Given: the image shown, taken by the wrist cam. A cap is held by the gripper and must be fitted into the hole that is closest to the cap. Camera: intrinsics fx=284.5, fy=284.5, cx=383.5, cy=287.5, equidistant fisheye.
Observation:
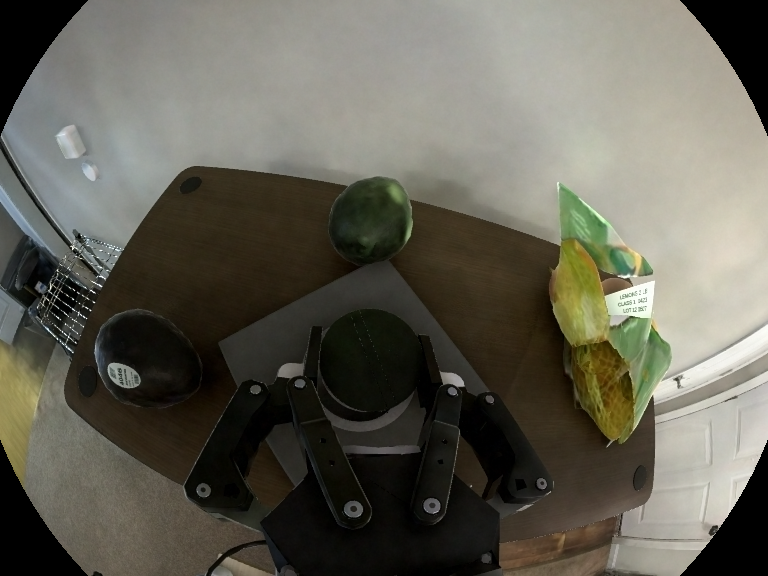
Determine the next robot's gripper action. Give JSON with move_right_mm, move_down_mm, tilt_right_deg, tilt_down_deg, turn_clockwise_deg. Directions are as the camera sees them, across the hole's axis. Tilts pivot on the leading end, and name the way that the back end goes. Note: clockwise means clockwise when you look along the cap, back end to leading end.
{"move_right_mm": -4.1, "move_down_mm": 4.3, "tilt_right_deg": -3, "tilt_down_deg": -4, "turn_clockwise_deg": 0}
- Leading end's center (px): [367, 365]
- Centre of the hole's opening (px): [359, 373]
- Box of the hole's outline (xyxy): [310, 328, 406, 421]
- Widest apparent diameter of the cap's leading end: 94 px
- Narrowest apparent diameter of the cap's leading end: 90 px
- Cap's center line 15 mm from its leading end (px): [370, 360]
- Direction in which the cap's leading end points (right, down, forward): [-0.19, 0.42, 0.89]
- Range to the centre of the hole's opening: 17.3 cm
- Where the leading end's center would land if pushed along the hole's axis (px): [366, 367]
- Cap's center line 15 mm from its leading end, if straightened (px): [369, 358]
